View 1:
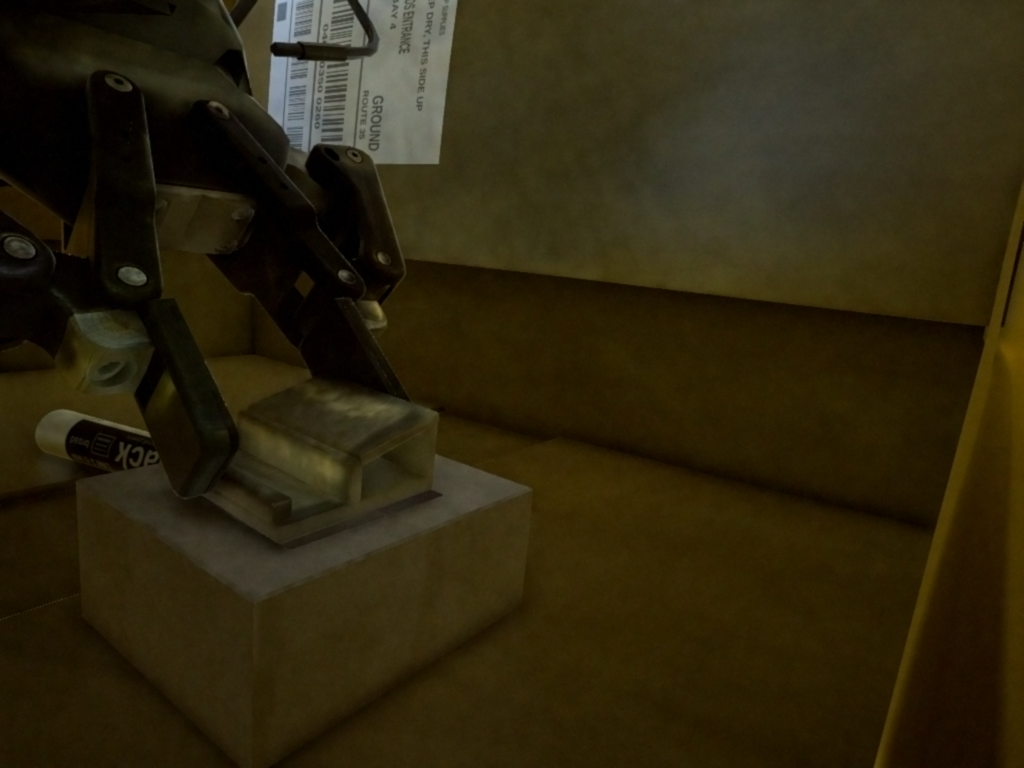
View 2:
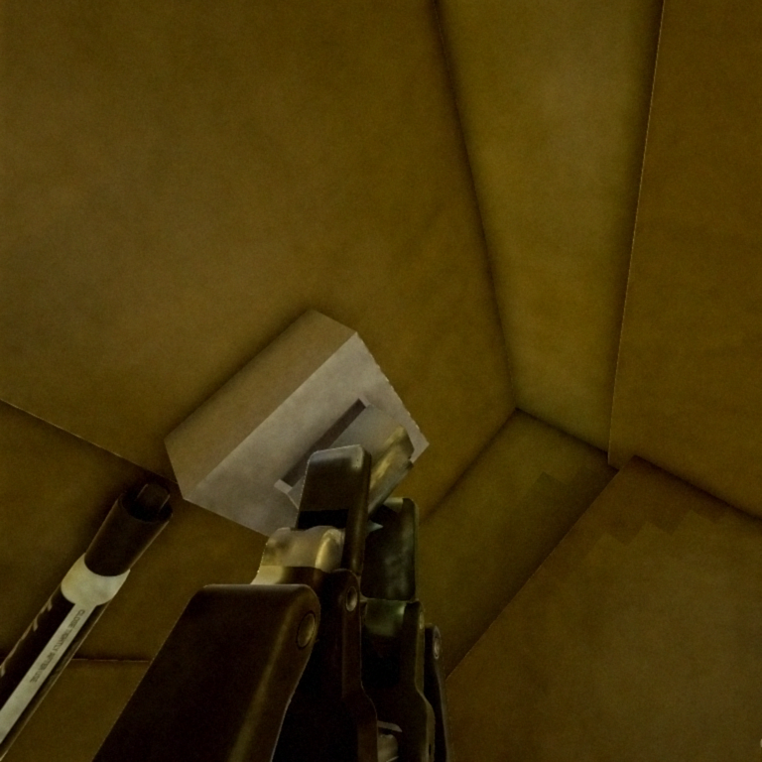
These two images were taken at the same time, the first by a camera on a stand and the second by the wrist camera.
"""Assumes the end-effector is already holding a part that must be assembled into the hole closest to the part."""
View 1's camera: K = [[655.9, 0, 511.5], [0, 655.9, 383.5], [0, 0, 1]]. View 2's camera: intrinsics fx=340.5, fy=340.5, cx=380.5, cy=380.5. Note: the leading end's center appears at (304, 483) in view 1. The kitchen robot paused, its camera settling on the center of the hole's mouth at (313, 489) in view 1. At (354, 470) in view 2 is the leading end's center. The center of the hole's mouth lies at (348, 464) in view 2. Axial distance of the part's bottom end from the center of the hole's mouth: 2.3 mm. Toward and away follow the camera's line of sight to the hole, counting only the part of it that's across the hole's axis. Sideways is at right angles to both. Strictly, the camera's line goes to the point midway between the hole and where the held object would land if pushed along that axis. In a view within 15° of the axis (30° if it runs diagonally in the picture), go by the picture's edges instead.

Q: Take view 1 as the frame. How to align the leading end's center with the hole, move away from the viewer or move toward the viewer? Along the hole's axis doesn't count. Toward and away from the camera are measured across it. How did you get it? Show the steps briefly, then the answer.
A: View 1: leading end at (304, 483), hole at (313, 489)
View 2: leading end at (354, 470), hole at (348, 464)
Let g be the gap along the axis, d the offset away from view 1's camera, and s the offset to the right in view 1
s ≈ -2.1 mm
In view 1 it looks 1.5 mm out along the axis: 0.93 g + 0.37 d = 1.5
In view 2 it looks 0.2 mm across the axis (right is positive): -0.82 d + 0.57 s = 0.2
Solving: g = 2.3 mm, d = -1.7 mm
Answer: Away

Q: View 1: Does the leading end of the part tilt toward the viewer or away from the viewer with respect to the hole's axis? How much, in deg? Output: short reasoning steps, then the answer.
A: Leading end at (304, 483)
10 mm back along its center line: (306, 443)
If it were straight, that would be at (306, 442)
The difference has a component of 0.6 px toward the viewer
At about 1.33 px/mm, that's 0.6 / 1.33 = 0.5 mm
Its tail end leans asin(0.5 / 10) = 3° that way, so its leading end points away from the viewer
Answer: Away, 3°
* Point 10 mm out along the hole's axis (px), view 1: (315, 449)
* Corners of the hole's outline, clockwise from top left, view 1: (175, 484), (330, 449), (444, 495), (290, 550)
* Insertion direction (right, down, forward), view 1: [-0.09, 0.97, 0.20]
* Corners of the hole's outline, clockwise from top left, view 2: (362, 393), (404, 448), (335, 524), (272, 485)
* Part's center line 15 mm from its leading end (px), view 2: (378, 492)
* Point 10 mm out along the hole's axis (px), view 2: (362, 478)
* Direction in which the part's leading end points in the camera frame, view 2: [-0.64, -0.38, 0.67]
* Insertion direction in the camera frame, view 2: [-0.61, -0.39, 0.69]
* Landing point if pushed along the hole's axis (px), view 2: (351, 466)
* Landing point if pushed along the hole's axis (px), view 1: (304, 492)

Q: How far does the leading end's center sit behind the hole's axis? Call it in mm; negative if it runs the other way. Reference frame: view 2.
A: 2.7

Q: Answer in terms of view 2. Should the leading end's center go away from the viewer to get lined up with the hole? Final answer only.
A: No
